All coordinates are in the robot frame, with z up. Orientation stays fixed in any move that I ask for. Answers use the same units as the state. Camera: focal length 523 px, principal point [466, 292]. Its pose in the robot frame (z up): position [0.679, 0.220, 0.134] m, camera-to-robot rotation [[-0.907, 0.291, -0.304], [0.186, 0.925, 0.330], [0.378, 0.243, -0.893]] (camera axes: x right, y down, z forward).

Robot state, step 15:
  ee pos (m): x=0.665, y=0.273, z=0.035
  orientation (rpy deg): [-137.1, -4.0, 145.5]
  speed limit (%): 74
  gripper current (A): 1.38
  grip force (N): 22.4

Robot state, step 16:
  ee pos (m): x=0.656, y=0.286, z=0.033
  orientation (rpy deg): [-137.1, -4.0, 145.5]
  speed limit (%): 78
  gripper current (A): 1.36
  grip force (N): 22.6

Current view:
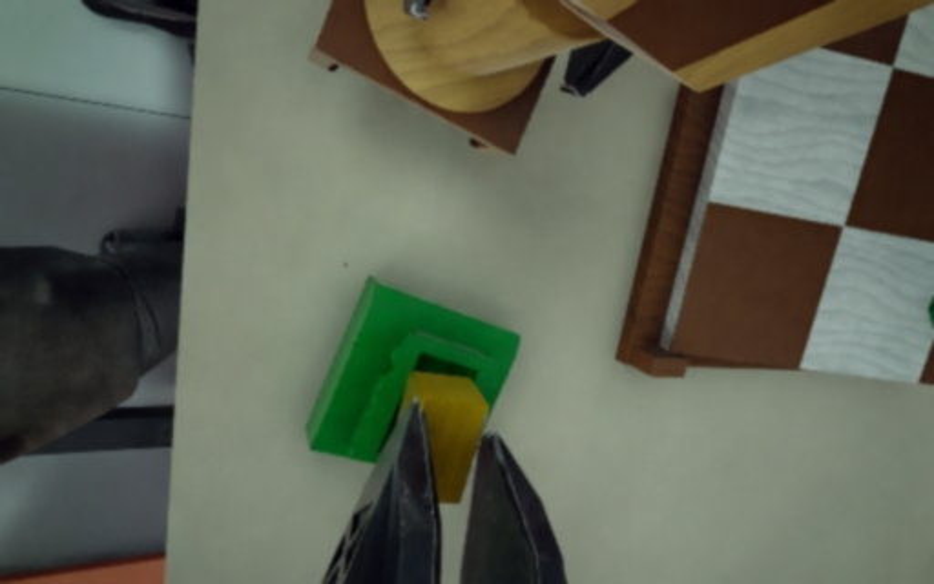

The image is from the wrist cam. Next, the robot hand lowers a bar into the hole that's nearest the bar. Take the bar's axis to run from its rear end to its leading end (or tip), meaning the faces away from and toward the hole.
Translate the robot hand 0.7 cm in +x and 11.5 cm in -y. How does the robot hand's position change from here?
x=0.007, y=-0.115, z=0.000

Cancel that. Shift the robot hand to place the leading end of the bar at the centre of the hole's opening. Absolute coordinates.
x=0.654, y=0.286, z=0.029

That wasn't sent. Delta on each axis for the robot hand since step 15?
x=-0.009, y=0.013, z=-0.002
